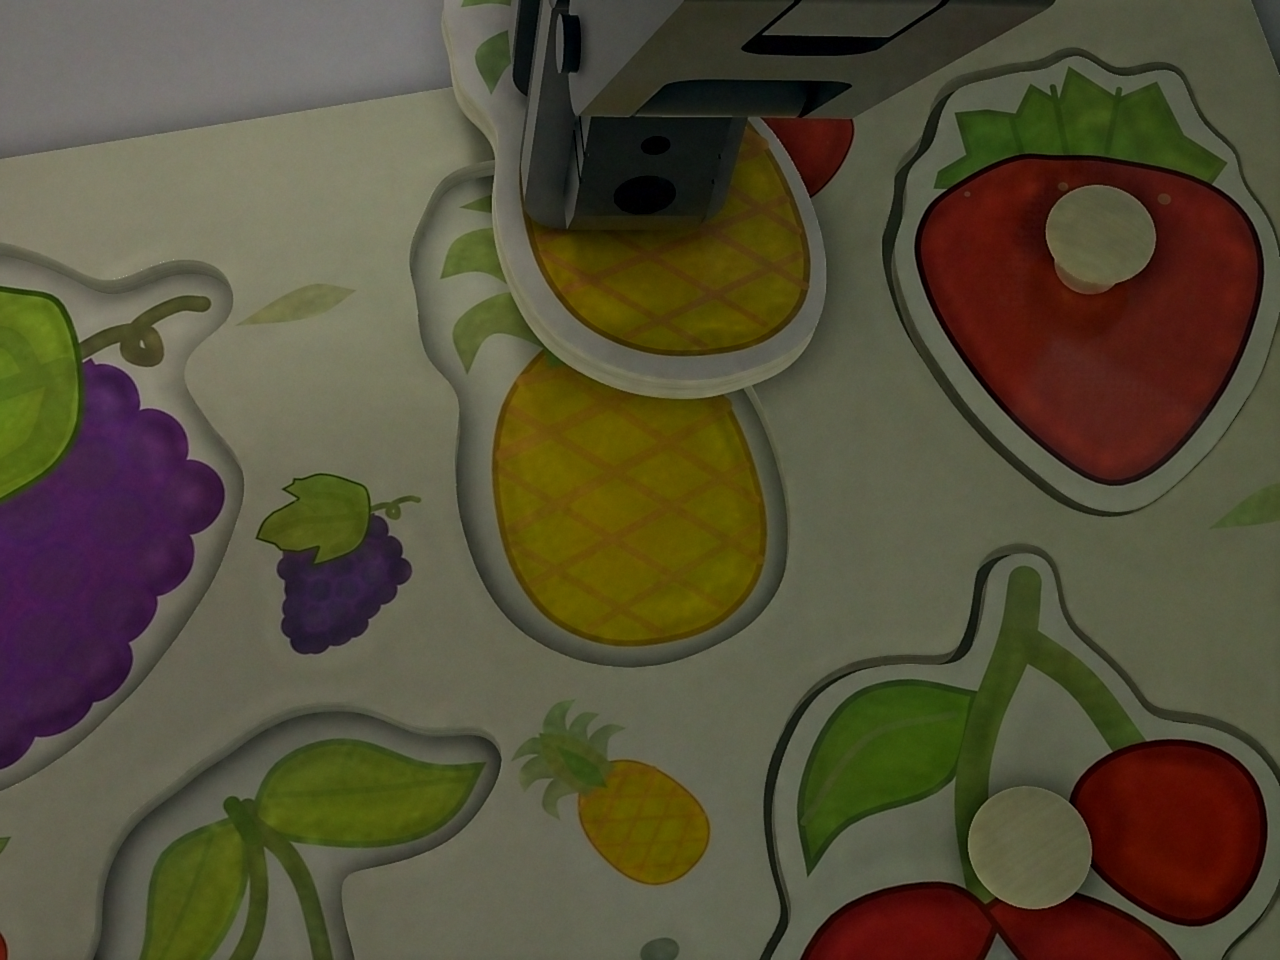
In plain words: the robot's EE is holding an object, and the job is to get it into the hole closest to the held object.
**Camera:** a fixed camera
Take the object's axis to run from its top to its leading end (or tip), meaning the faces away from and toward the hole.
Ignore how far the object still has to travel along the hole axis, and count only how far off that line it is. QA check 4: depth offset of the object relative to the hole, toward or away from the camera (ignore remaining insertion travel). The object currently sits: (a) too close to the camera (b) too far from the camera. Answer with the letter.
b

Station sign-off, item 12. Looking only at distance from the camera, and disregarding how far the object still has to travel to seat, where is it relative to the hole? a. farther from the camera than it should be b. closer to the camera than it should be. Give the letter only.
a

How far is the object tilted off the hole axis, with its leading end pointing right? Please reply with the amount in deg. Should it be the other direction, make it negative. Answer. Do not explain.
-6.9

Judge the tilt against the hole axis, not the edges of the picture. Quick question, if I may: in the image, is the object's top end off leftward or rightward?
It is off 6.9° rightward.

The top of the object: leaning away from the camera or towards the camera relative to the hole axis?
Away

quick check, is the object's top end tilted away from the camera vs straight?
yes
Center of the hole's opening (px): [598, 391]
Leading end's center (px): [638, 155]
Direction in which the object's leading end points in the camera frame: [-0.16, 0.52, 0.84]
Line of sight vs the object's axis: 41.0°
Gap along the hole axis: 0.018 m
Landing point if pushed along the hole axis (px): [633, 232]
